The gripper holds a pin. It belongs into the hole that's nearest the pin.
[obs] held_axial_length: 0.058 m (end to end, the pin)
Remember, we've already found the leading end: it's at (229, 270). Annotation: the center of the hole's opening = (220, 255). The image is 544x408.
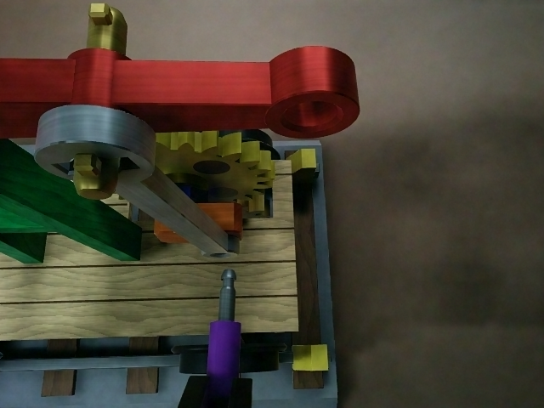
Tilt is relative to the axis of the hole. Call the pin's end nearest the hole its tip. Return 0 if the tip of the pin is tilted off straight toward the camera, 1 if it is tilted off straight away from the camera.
1
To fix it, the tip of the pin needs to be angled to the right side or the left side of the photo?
It needs to be angled to the left side.
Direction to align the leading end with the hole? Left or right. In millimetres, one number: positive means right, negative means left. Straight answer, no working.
-3.4
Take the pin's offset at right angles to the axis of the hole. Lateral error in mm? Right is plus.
3.4 mm
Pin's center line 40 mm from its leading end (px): (222, 382)
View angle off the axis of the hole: 79.3°
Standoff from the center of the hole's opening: 6.4 mm
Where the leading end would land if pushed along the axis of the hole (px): (229, 254)
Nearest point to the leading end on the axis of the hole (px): (220, 271)
